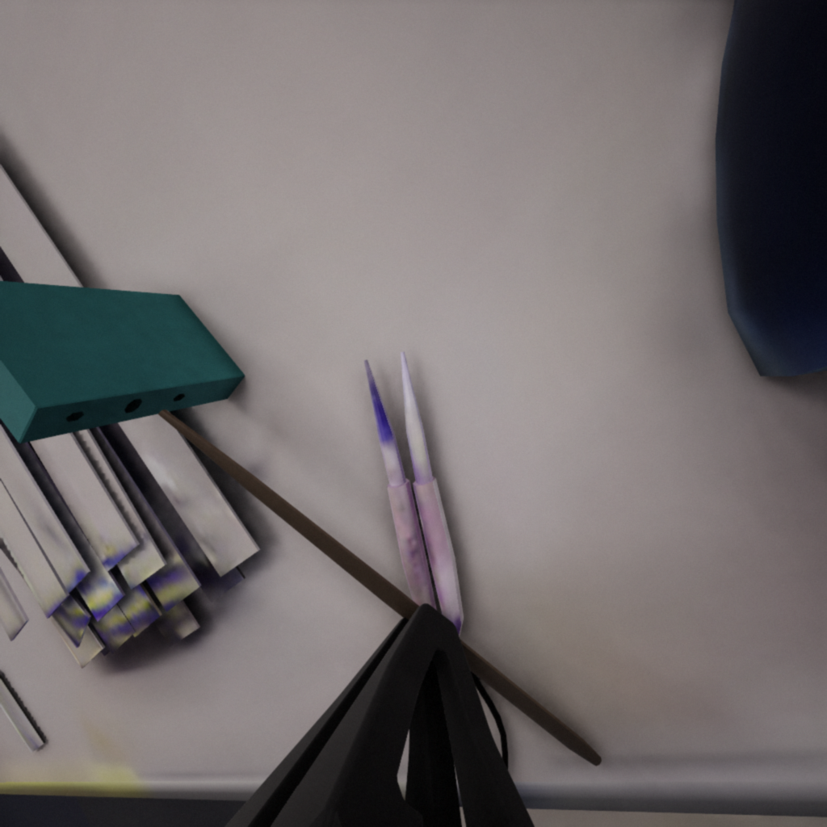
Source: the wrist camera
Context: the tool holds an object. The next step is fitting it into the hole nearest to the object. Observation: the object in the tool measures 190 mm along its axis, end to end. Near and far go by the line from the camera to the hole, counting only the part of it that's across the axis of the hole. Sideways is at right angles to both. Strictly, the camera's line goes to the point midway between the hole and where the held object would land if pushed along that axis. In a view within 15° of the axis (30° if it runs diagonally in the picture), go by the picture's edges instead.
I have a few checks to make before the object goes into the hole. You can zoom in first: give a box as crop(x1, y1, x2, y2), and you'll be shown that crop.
crop(100, 370, 250, 520)
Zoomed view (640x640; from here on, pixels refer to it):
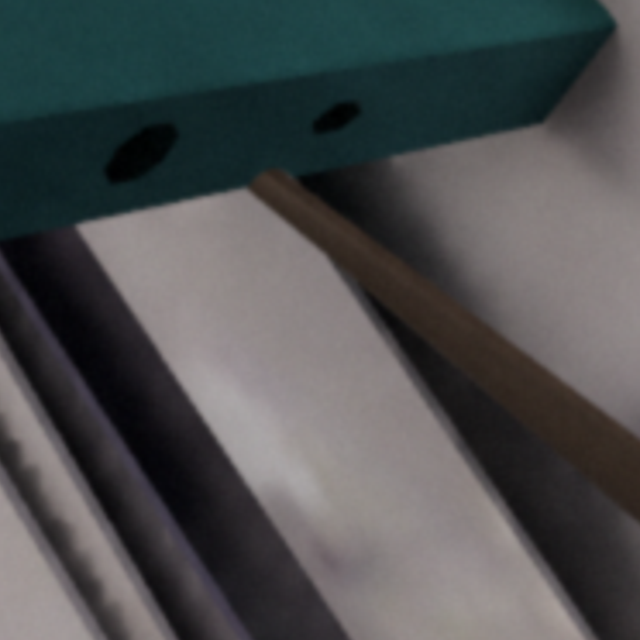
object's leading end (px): [264, 179]
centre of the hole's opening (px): [141, 153]
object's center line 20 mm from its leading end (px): [476, 349]
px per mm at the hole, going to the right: 15.6
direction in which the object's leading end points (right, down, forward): [-0.76, -0.64, -0.07]
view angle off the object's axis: 69°

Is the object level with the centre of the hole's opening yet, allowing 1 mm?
no
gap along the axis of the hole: 6.5 mm
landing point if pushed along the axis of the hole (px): [213, 114]

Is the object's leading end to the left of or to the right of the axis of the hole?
right

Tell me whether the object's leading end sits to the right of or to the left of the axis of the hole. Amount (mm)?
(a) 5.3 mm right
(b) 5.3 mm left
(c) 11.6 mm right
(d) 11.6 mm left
a

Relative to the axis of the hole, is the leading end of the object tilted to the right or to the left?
left

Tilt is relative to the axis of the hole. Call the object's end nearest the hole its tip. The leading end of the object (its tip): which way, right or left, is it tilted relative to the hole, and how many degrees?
Left, 12°

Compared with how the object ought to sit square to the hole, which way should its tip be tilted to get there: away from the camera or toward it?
Away from the camera

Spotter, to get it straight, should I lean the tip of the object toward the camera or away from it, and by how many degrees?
Away from the camera, 3°
